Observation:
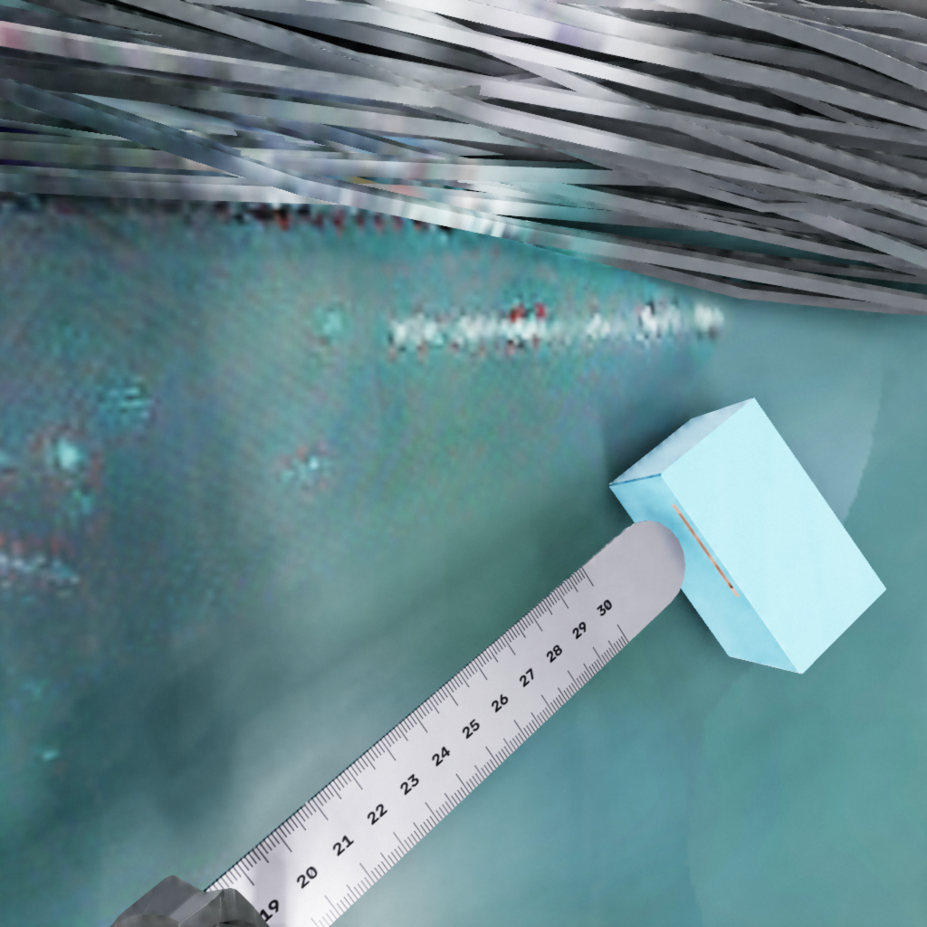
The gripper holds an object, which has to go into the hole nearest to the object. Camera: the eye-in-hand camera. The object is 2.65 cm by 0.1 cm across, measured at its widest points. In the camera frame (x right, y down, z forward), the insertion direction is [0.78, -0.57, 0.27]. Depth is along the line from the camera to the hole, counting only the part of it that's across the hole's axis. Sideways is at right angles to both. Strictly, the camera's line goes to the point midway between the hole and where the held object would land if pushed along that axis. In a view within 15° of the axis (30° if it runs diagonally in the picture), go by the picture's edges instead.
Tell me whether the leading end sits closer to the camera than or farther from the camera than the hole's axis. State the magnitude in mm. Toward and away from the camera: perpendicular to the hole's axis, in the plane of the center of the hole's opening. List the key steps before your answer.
Leading end at (677, 539), hole at (705, 550)
Gap along the axis ≈ 3.1 mm
Pushed straight in, it lands at (684, 533)
Its miss has a component of 3.0 px farther from the camera
Scale that way ≈ 1.49 px/mm
Offset = 3.0 / 1.49 = 2.0 mm
=> farther, 2.0 mm

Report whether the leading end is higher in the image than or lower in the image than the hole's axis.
higher

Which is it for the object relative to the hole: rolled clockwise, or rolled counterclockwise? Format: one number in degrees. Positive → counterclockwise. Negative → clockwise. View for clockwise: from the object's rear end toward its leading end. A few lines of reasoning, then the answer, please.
Across its leading end, its midline runs from (668, 523) to (686, 554)
Matched to the hole, that would run from (666, 523) to (688, 554)
So it's rolled about 7° clockwise
=> -7

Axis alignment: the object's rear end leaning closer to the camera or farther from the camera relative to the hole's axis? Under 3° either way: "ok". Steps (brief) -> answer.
If it were straight, the object would be seen about 65° from end-on
It's seen about 60° from end-on
Its rear end leans 65 - 60 = 5° closer to the camera, so its leading end points farther from the camera
=> closer

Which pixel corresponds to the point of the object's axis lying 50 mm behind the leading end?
(559, 646)

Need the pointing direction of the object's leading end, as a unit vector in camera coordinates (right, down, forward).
[0.76, -0.55, 0.35]

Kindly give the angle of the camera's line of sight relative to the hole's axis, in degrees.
64°
